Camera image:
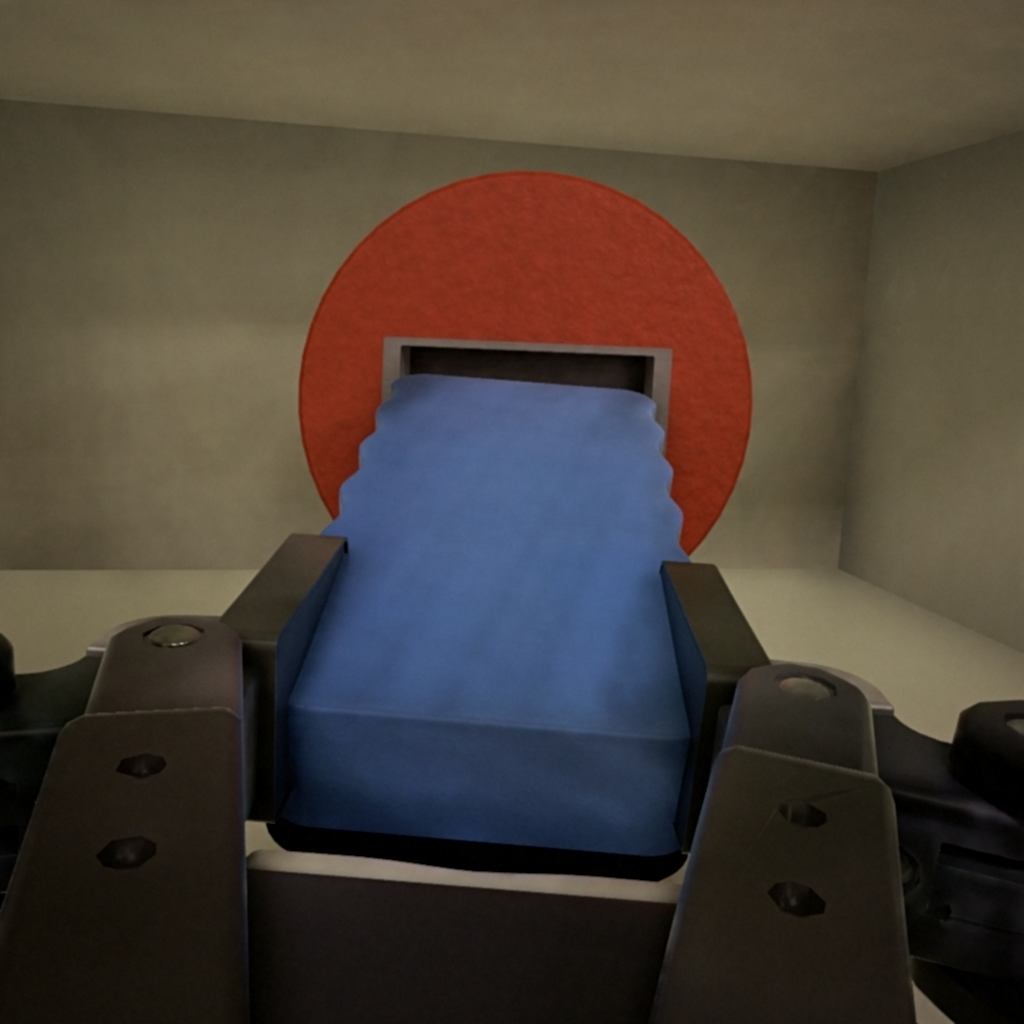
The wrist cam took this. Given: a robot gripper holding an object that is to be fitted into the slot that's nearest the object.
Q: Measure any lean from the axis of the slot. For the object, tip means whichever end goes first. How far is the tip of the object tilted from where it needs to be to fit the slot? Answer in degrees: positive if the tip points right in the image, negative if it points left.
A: +2°
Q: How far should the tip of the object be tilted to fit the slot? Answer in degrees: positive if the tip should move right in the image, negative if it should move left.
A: -2°
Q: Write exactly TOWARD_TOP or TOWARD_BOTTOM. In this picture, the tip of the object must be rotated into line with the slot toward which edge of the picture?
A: TOWARD_BOTTOM
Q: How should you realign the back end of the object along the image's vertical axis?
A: Tilt it up
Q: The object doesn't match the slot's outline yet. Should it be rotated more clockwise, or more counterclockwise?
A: It should be rotated more counterclockwise.
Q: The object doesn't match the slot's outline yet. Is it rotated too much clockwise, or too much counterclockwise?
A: It's rotated too much clockwise.
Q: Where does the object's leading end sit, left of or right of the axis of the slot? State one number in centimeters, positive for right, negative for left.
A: -0.09
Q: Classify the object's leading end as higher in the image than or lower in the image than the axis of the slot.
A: lower
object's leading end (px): [519, 430]
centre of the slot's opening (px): [524, 408]
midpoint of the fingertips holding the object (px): [497, 618]
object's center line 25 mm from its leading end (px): [513, 483]
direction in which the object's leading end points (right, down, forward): [0.05, -0.46, 0.89]
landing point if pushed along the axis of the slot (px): [519, 427]
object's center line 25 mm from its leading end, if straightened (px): [516, 443]
